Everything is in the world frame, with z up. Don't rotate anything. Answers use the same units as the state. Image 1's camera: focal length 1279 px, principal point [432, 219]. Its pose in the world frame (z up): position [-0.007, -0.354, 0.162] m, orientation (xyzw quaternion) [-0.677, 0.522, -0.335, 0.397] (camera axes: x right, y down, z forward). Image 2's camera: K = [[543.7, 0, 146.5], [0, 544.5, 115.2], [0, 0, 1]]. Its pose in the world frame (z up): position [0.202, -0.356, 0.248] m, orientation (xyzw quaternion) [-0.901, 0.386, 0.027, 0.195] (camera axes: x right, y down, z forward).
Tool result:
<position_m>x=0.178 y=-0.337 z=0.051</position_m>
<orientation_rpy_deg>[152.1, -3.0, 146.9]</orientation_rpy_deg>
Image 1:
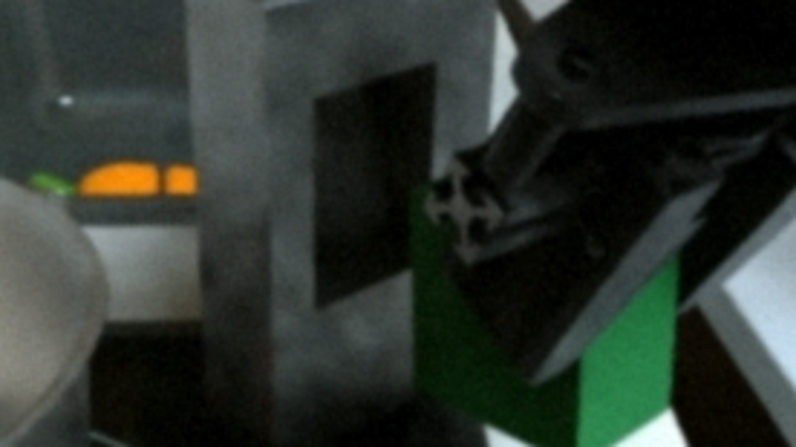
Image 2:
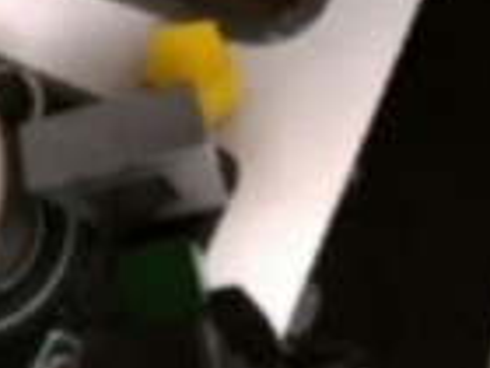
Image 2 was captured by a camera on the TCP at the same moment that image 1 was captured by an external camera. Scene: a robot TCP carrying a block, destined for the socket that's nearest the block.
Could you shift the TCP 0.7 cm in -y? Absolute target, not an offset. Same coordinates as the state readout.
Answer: x=0.178 y=-0.344 z=0.051

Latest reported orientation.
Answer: [152.1, -3.0, 146.9]
